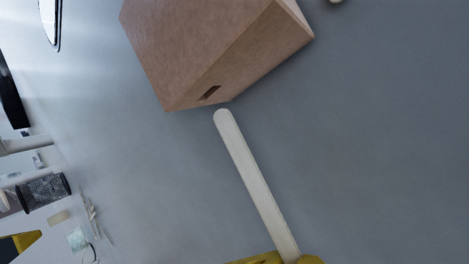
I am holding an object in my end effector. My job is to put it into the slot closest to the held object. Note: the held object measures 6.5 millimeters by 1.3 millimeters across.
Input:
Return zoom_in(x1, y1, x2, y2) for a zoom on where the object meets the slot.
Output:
zoom_in(130, 40, 310, 220)
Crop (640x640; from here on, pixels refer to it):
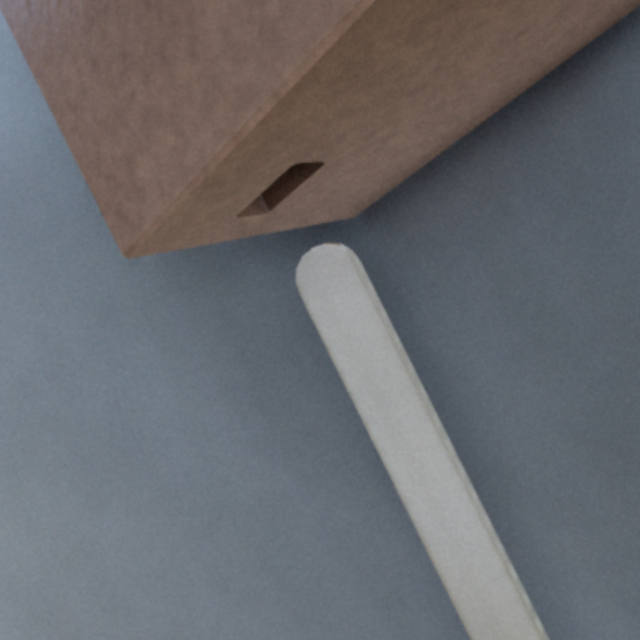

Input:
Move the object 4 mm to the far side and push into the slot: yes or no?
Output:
No. Roll the object 16.2 deg counterclockwise, as seen from its back end. Then make that move, and slide it straight in.
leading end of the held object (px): x=314, y=247
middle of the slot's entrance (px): x=279, y=190
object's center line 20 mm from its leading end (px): x=413, y=446
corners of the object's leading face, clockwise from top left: x=287, y=262, x=336, y=232, x=342, y=232, x=293, y=261
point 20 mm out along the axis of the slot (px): x=374, y=374
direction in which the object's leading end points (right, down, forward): [-0.45, -0.89, 0.02]
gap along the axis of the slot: 7 mm
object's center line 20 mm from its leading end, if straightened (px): x=416, y=445
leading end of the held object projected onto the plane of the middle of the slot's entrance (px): x=278, y=177
